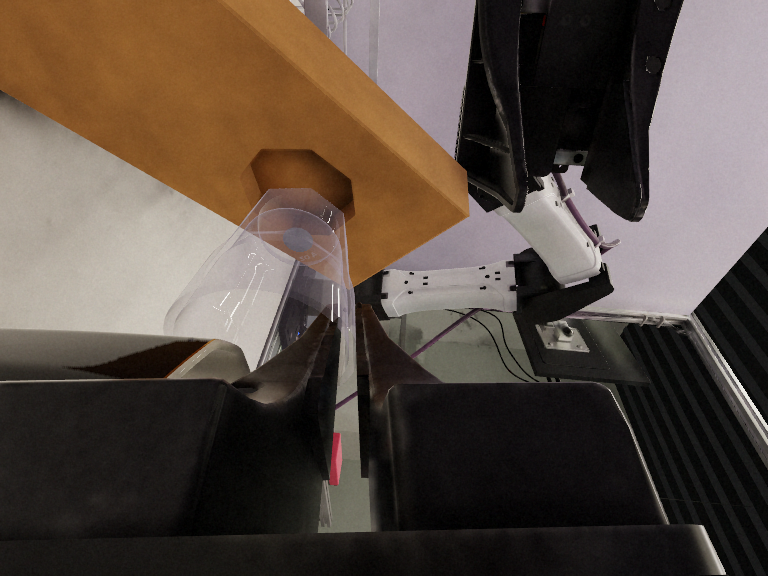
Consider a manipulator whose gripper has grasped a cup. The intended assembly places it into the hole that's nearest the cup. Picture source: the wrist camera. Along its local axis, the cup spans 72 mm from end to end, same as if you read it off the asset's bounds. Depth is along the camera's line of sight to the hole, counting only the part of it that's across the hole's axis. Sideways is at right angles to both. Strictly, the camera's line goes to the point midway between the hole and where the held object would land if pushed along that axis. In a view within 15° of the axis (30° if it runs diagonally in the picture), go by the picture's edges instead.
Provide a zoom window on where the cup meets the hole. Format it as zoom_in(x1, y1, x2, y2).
zoom_in(100, 70, 480, 450)
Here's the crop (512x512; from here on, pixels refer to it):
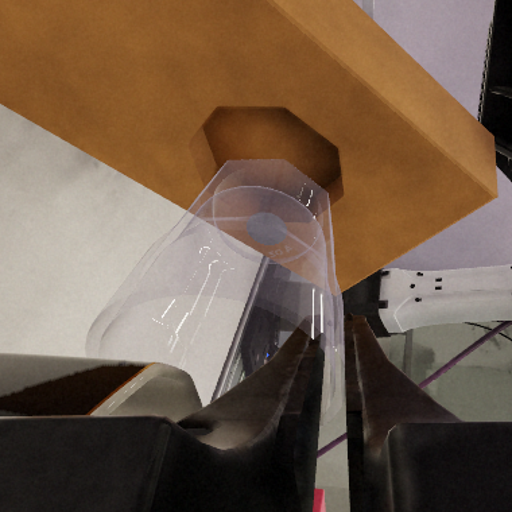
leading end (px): (268, 215)
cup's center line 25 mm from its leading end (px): (255, 260)
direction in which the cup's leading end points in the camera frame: [0.01, -0.68, 0.73]
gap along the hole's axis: 7.3 mm
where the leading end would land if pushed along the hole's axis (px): (272, 200)

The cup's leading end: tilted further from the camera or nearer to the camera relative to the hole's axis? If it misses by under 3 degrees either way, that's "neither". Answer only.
further

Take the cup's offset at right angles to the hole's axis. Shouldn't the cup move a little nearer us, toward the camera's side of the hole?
Yes

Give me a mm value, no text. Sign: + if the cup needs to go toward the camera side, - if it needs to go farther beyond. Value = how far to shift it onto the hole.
13.4
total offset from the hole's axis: 14.1 mm
